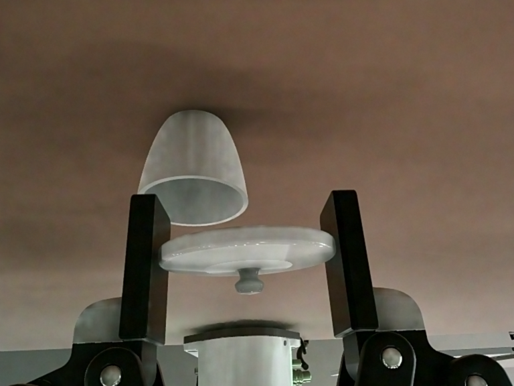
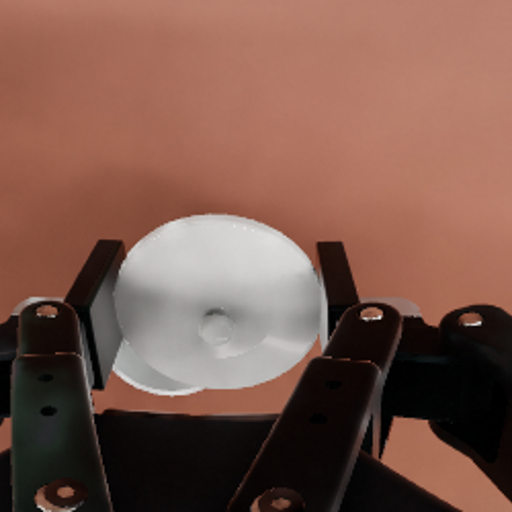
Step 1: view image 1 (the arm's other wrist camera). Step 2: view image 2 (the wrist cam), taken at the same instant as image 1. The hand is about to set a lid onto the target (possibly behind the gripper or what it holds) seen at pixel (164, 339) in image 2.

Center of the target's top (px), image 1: x=193, y=204
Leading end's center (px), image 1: x=247, y=247
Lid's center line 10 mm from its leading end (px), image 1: x=249, y=281
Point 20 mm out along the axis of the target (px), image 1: x=192, y=252
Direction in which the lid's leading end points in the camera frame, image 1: [-0.07, -0.94, 0.34]
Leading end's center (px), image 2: x=218, y=303
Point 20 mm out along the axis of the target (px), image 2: x=155, y=373
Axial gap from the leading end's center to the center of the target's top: 28.9 mm
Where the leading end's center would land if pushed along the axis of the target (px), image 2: x=224, y=260
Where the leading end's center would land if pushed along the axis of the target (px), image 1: x=243, y=165

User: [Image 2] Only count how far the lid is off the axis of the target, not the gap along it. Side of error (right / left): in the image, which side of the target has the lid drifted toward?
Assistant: Right

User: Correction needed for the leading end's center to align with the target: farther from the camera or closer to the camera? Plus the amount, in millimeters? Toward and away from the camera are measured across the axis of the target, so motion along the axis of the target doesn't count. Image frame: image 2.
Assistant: Farther, 30.9 mm

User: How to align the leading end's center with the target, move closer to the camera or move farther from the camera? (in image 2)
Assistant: Farther

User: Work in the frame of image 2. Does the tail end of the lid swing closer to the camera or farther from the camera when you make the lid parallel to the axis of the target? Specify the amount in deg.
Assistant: Closer, 8 degrees

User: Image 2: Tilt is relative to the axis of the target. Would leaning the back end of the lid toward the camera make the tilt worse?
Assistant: No
